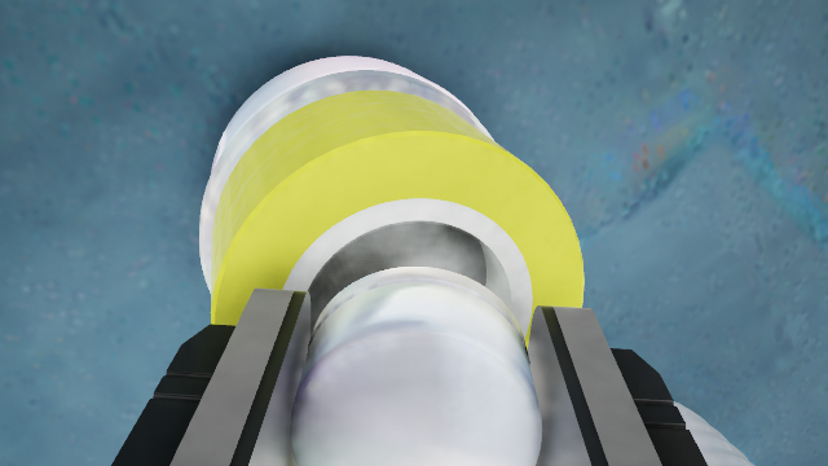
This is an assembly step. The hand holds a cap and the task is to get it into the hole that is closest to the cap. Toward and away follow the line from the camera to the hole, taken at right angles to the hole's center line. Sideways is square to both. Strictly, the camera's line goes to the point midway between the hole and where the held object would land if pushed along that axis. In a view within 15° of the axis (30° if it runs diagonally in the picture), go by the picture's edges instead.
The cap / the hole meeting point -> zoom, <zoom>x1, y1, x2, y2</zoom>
<zoom>190, 46, 610, 466</zoom>
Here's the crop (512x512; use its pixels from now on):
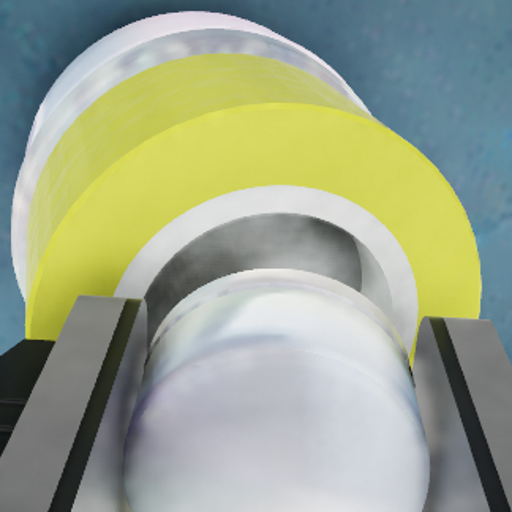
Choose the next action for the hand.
Swing the cap's tail end 14 degrees right and 7 degrees away from the camera, pivoting on its leading end. Shift the cap 1.4 mm right and 2.6 mm towards the camera. Then push it straight in.
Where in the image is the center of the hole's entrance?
[267, 333]
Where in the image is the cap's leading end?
[277, 380]
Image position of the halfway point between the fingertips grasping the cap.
[277, 414]
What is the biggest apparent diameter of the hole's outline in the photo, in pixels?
265 px
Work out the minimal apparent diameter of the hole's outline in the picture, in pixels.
223 px
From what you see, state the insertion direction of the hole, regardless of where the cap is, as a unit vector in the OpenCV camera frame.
[-0.24, -0.36, 0.90]
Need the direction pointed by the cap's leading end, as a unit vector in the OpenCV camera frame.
[0.02, -0.36, 0.93]
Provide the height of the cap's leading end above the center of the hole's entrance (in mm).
5.8 mm
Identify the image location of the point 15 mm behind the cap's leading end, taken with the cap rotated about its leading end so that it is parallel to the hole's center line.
[314, 457]
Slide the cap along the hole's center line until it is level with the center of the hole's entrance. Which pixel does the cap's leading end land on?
[265, 355]
